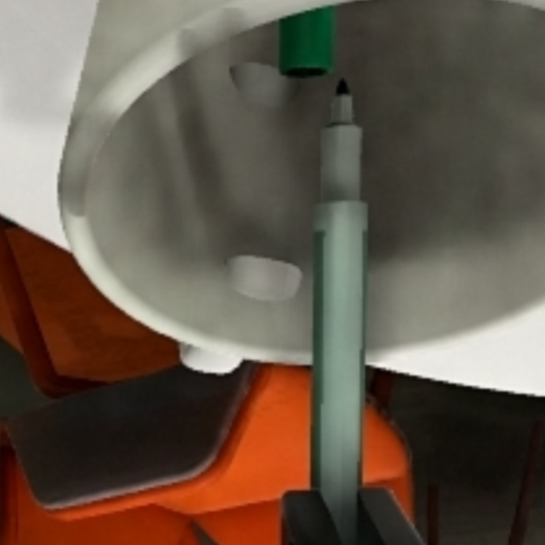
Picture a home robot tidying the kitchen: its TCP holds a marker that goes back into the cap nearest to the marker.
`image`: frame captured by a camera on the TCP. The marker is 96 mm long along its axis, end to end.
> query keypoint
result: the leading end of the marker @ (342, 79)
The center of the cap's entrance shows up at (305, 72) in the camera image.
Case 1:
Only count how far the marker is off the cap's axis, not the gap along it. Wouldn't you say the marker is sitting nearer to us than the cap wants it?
Yes
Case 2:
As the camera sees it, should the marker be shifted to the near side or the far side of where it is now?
the far side
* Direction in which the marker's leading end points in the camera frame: [-0.01, -0.98, -0.20]
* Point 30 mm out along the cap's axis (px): (303, 239)
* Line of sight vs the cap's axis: 78°
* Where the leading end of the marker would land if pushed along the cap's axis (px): (342, 63)
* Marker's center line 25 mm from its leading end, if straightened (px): (339, 223)
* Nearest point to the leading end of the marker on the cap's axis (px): (305, 87)
